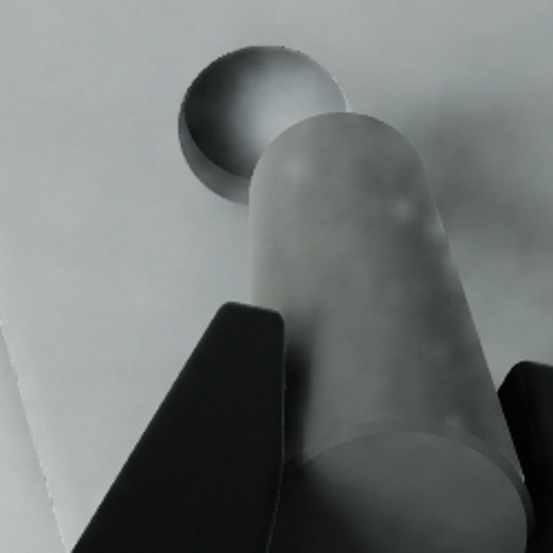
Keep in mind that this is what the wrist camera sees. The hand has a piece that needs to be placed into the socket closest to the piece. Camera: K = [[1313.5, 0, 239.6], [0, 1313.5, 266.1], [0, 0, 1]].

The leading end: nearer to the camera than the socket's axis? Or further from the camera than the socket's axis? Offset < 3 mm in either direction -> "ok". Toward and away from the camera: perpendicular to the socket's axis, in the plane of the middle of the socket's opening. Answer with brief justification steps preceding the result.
Leading end at (338, 194), socket at (265, 129)
Gap along the axis ≈ 14.8 mm
Pushed straight in, it lands at (331, 134)
Its miss has a component of 8.7 px further from the camera
Scale that way ≈ 9.32 px/mm
Offset = 8.7 / 9.32 = 0.9 mm
=> ok
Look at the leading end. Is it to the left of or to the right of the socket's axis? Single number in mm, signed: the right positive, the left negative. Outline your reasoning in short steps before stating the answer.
Leading end at (338, 194), socket at (265, 129)
Gap along the axis ≈ 14.8 mm
Pushed straight in, it lands at (331, 134)
Its miss has a component of 65.9 px to the right
Scale that way ≈ 9.96 px/mm
Offset = 65.9 / 9.96 = 6.6 mm
=> 6.6
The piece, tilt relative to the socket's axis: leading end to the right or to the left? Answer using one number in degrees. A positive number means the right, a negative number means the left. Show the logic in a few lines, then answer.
Leading end at (338, 194)
30 mm back along its center line: (366, 366)
If it were straight, that would be at (358, 368)
The difference has a component of 7.4 px to the right
At about 14.31 px/mm, that's 7.4 / 14.31 = 0.5 mm
Its back end leans asin(0.5 / 30) = 1° that way, so its leading end points to the left
=> -1
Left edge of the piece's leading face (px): (249, 200)
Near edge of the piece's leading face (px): (334, 110)
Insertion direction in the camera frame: [0.02, -0.46, 0.89]
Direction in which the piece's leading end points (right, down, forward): [0.00, -0.45, 0.89]
